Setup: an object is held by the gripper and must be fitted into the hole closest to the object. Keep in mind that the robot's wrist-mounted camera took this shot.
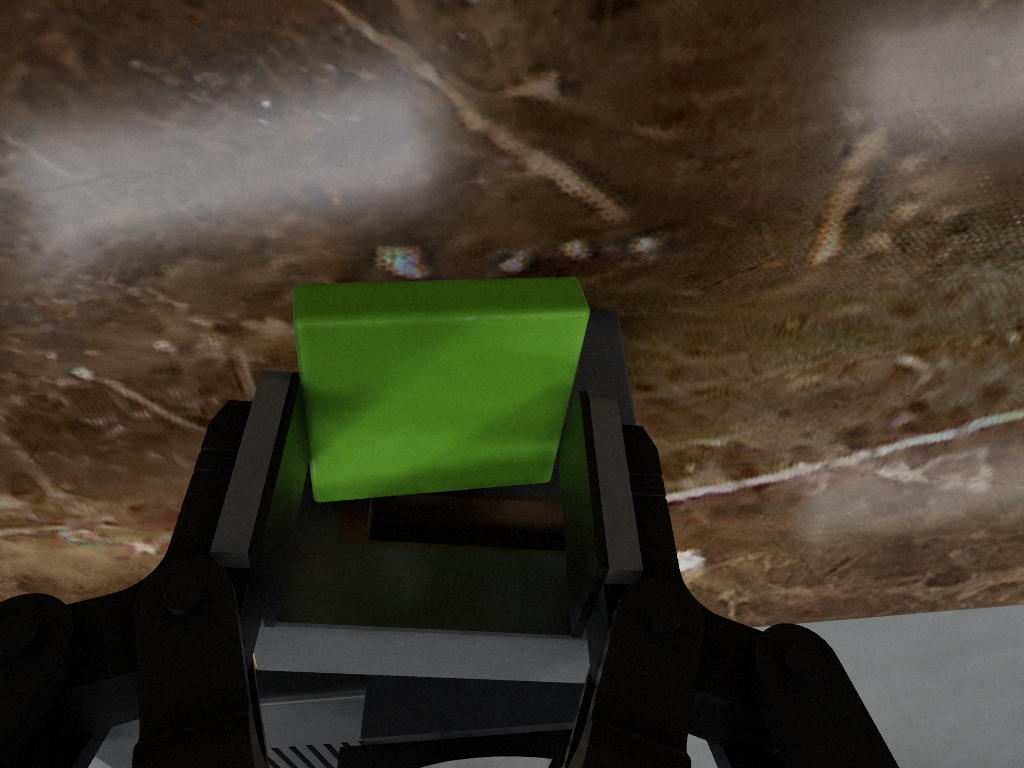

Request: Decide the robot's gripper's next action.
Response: Roll the object 10 degrees clockwise, as seen from its back end. Move the object 13.1 mm to the right and 4.6 mm nearer to the camera. Then guide it straight in.

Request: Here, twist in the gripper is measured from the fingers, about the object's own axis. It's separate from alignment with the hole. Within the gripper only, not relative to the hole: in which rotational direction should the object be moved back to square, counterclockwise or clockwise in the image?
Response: Clockwise

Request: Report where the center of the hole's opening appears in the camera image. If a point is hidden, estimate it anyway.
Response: (490, 522)

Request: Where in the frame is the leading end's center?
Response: (433, 475)

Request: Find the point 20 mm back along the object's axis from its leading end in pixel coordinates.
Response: (438, 411)

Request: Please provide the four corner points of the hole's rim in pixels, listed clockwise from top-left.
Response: (371, 491), (605, 506), (611, 553), (365, 539)

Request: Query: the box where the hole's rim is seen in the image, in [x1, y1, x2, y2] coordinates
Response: [365, 491, 611, 553]

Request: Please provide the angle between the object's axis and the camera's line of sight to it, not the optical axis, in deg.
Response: 37 degrees

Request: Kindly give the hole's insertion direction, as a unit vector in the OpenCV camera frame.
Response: [-0.13, 0.69, 0.71]

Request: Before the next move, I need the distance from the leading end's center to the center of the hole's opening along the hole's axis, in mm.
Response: 7.4 mm

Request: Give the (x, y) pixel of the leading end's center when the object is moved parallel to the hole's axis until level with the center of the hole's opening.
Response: (431, 496)

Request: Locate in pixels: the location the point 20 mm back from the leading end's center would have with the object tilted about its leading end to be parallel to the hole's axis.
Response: (439, 410)
